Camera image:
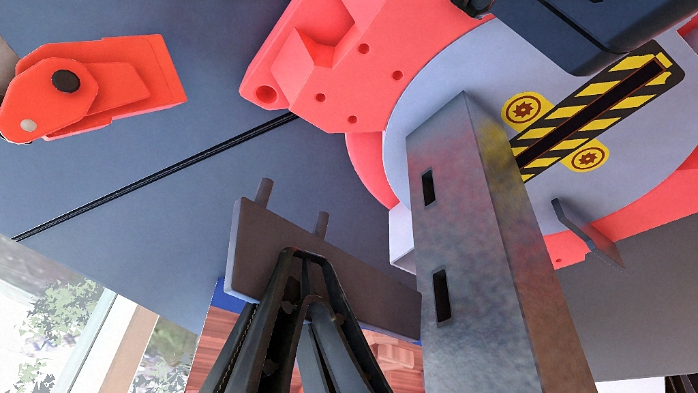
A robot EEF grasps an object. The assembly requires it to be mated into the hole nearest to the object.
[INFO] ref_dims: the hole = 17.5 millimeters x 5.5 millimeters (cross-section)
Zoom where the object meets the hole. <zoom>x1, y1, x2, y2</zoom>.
<zoom>230, 103, 520, 393</zoom>
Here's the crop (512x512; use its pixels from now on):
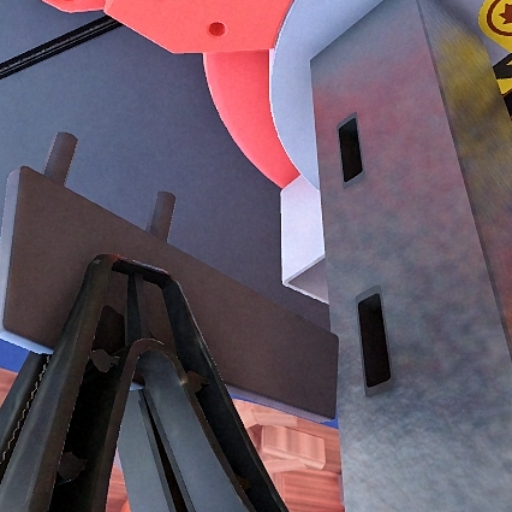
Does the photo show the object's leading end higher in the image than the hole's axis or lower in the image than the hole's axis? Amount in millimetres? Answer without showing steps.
lower, 9.8 mm
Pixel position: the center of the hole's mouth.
(373, 338)
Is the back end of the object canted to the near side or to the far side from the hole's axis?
near side
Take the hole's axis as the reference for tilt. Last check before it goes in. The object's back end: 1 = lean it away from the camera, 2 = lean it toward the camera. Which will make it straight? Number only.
1
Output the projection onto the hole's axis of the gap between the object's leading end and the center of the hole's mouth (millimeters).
6.0 mm
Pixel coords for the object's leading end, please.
(330, 379)
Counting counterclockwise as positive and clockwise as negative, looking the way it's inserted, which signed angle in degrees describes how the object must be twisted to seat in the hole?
9°
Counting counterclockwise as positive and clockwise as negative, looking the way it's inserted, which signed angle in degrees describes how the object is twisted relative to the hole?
-9°
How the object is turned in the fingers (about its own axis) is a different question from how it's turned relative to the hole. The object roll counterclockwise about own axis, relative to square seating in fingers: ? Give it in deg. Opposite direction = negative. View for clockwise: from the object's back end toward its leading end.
-10
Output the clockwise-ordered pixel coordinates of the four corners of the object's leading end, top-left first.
(323, 339), (340, 335), (337, 422), (319, 424)
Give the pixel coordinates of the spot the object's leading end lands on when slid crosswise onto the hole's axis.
(351, 327)
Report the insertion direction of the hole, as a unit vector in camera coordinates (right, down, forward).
[0.77, 0.46, 0.45]
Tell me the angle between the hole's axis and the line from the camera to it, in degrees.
45 degrees
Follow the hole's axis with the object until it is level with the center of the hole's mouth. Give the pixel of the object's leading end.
(353, 389)
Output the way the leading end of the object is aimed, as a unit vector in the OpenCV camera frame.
[0.74, 0.46, 0.49]
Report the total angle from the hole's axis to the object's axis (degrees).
3 degrees
